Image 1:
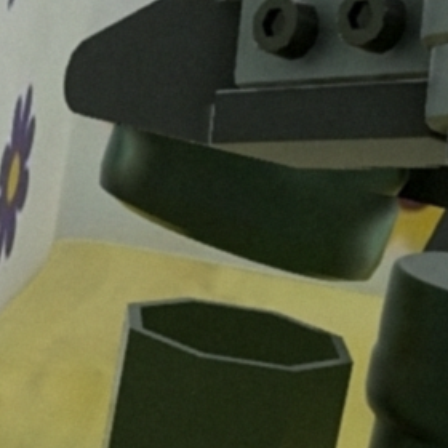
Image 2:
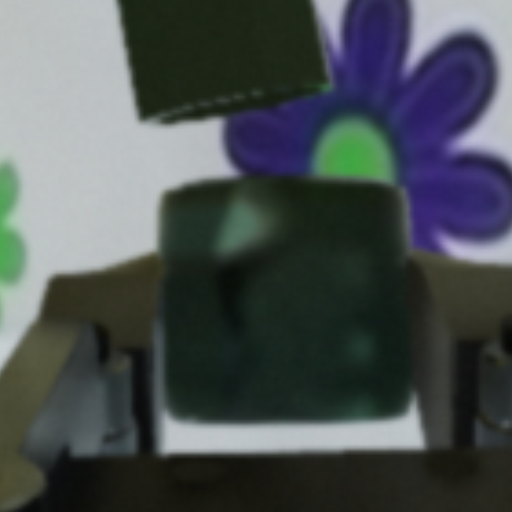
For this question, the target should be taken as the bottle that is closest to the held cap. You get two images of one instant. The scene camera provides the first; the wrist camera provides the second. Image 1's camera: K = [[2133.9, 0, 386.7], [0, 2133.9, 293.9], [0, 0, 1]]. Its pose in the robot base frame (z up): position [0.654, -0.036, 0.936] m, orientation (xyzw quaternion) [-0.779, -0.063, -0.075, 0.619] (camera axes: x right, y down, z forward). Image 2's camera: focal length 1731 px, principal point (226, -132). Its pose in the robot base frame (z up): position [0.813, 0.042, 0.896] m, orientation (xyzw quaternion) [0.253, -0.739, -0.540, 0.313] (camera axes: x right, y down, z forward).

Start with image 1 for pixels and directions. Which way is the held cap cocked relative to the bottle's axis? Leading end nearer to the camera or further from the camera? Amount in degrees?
nearer, 5°
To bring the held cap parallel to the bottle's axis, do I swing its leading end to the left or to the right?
right
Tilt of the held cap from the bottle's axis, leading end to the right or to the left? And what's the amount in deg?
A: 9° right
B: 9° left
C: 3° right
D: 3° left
B
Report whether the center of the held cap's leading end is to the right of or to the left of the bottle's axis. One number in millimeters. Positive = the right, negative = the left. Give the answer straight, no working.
-2.5
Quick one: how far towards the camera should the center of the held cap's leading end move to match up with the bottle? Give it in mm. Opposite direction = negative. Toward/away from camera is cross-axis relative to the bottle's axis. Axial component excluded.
-2.5
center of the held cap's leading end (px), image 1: (232, 238)
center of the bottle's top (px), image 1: (238, 332)
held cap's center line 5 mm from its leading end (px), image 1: (248, 195)
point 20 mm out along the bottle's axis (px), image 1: (271, 156)
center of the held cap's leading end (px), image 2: (282, 184)
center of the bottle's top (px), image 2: (238, 105)
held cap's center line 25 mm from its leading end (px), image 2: (287, 389)
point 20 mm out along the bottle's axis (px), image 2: (269, 262)
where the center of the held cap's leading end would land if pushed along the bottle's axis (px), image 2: (266, 100)
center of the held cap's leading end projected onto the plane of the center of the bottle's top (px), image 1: (214, 333)
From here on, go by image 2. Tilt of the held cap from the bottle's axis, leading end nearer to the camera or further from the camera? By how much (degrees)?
further, 3°
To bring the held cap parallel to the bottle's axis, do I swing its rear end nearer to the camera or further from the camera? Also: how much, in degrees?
further, 3°
